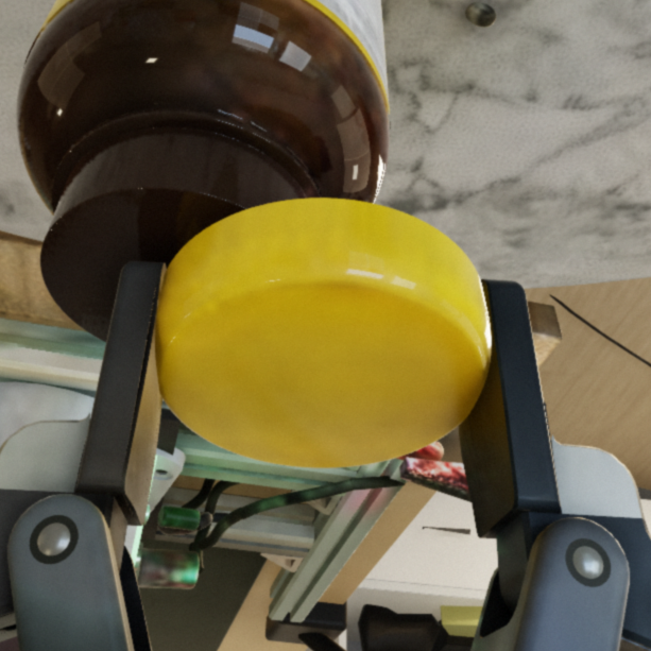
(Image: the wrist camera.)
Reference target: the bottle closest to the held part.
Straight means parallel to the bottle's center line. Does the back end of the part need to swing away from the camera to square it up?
Yes
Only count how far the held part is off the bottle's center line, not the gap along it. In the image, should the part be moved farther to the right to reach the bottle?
No
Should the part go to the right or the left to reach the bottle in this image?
The left
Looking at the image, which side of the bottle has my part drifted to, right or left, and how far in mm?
Right, 25.9 mm
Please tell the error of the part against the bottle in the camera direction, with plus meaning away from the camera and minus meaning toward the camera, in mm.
-3.5 mm
